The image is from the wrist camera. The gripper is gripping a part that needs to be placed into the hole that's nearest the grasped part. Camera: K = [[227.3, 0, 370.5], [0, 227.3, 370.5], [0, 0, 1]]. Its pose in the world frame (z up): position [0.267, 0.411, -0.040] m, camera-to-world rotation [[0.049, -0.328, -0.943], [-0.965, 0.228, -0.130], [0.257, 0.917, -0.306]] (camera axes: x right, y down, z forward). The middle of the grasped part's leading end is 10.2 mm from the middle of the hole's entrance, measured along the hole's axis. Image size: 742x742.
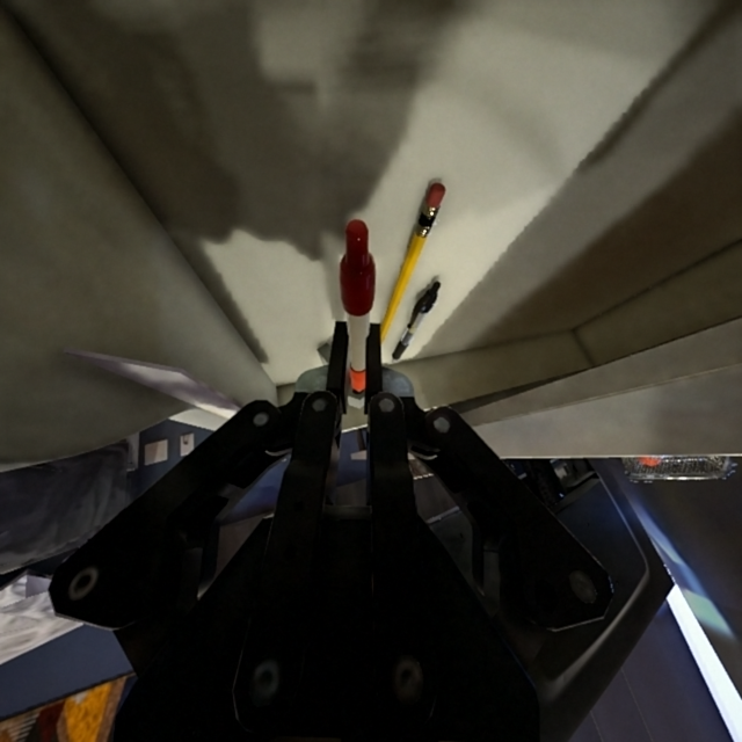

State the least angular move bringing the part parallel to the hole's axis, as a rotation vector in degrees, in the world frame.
[0, -1, 0]
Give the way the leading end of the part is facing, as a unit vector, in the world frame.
[-1.00, 0.00, 0.02]
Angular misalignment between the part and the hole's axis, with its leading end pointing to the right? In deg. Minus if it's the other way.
0
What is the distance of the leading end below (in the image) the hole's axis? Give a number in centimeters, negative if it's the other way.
0.4
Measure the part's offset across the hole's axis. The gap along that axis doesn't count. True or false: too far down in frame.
True
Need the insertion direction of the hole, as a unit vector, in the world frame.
[-1.00, 0.00, 0.00]
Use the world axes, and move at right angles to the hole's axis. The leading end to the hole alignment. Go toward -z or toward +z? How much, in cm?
0.5 cm -z
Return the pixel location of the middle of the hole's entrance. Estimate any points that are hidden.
[357, 387]
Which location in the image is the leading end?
[359, 389]
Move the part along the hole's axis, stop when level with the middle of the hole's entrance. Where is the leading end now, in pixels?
[359, 392]
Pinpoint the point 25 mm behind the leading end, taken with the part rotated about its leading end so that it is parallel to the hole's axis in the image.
[359, 380]
